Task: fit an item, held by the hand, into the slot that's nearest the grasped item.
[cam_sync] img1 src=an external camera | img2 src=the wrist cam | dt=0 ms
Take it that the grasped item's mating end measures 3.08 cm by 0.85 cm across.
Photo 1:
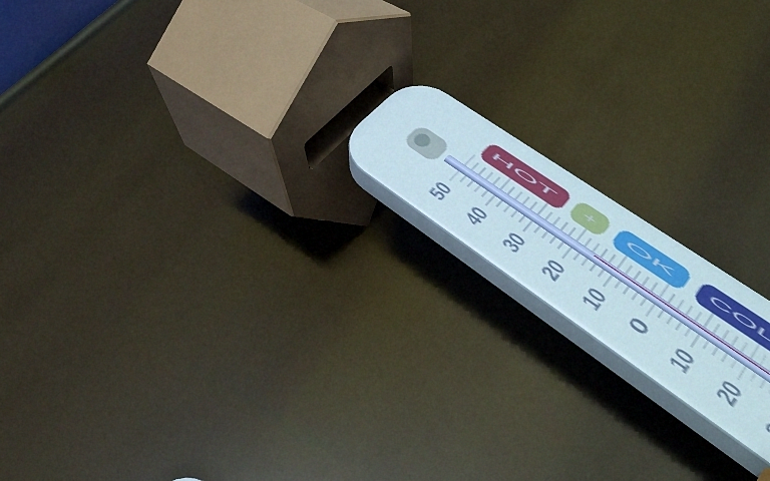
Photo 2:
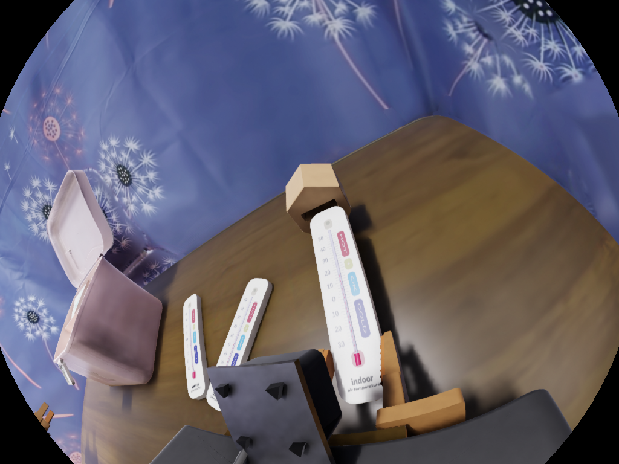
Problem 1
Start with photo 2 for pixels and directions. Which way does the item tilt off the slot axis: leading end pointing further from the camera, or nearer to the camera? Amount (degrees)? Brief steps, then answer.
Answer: Leading end at [326, 212]
50 mm back along its center line: [339, 263]
If it were straight, that would be at [337, 259]
The difference has a component of 4.9 px further from the camera
At about 0.87 px/mm, that's 4.9 / 0.87 = 5.6 mm
Its back end leans asin(5.6 / 50) = 6° that way, so its leading end points nearer to the camera
So: Nearer, 6°
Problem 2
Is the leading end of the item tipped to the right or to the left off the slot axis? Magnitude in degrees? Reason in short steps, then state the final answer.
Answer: Leading end at [326, 212]
50 mm back along its center line: [339, 263]
If it were straight, that would be at [337, 259]
The difference has a component of 0.4 px to the right
At about 1.44 px/mm, that's 0.4 / 1.44 = 0.3 mm
Its back end leans asin(0.3 / 50) = 0° that way
So: 0°
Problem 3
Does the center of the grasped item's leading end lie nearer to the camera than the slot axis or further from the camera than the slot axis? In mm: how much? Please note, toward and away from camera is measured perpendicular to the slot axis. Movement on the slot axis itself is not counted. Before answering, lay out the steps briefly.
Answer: Photo 2: leading end at [326, 212], slot at [319, 210]
Photo 1: leading end at [374, 119], slot at [351, 117]
Let g be the gap along the axis, d the offset away from photo 2's camera, and s the offset to the right in photo 2
s ≈ 5.2 mm
In photo 2 it looks 3.0 mm out along the axis: 0.63 g + 0.77 d - 0.02 s = 3.0
In photo 1 it looks -2.2 mm across the axis (down is positive): 0.76 d - 0.65 s = -2.2
Solving: g = 3.0 mm, d = 1.6 mm
So: Further, 1.6 mm
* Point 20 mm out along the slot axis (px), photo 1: [418, 154]
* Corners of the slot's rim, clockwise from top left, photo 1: [303, 144], [392, 63], [394, 92], [310, 171]
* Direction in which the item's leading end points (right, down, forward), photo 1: [-0.76, -0.57, 0.30]
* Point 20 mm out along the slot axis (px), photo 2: [323, 226]
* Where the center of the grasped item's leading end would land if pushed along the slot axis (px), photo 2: [326, 210]
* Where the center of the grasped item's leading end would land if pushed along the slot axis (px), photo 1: [365, 114]
